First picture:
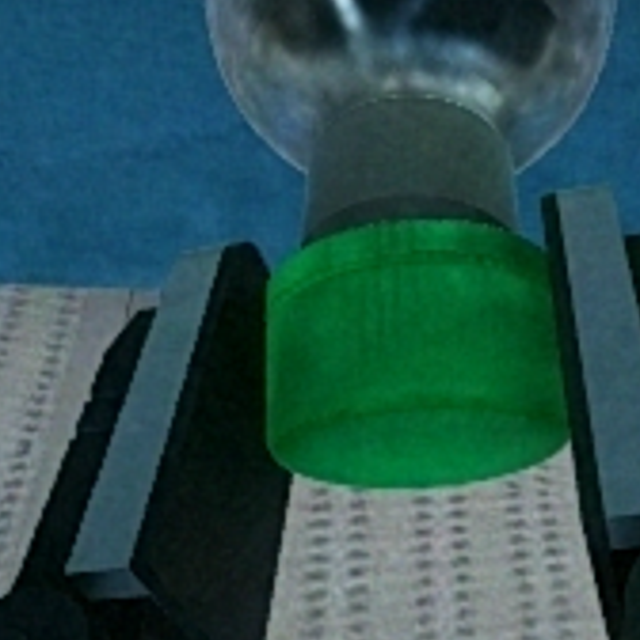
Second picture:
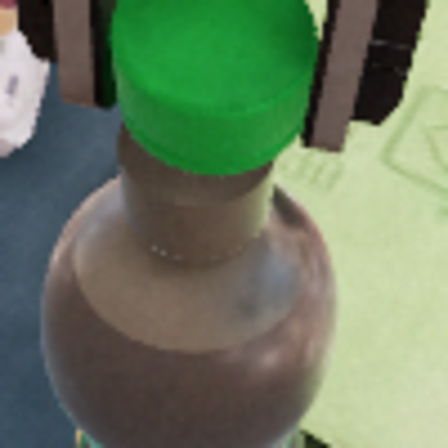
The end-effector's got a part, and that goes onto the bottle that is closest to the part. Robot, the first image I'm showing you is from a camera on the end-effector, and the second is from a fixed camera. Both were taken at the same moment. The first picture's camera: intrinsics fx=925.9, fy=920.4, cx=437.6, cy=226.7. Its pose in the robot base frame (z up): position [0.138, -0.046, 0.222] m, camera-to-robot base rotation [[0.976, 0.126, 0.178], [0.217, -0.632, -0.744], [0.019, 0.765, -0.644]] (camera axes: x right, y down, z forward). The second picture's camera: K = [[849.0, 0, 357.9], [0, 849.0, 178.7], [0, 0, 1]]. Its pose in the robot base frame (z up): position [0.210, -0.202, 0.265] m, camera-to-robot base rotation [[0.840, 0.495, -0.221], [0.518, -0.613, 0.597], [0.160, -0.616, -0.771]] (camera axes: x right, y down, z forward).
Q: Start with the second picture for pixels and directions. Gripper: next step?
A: Tilt the part's back end 11° away from the camera, pivoting on its leading end. Move the part 3 mm left and 5 mm toward the camera. Then slide it straight on.
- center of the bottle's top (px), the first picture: (411, 269)
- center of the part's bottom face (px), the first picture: (414, 289)
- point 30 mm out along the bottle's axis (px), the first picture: (411, 522)
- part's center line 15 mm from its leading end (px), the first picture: (421, 427)
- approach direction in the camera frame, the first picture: [-0.02, -0.76, 0.64]
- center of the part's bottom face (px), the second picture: (216, 93)
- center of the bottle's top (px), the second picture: (198, 143)
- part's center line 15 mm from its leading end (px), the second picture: (216, 37)
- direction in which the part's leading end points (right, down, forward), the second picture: [-0.14, 0.46, 0.88]
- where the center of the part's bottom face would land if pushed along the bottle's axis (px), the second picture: (215, 122)
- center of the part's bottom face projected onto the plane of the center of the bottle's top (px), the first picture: (414, 239)
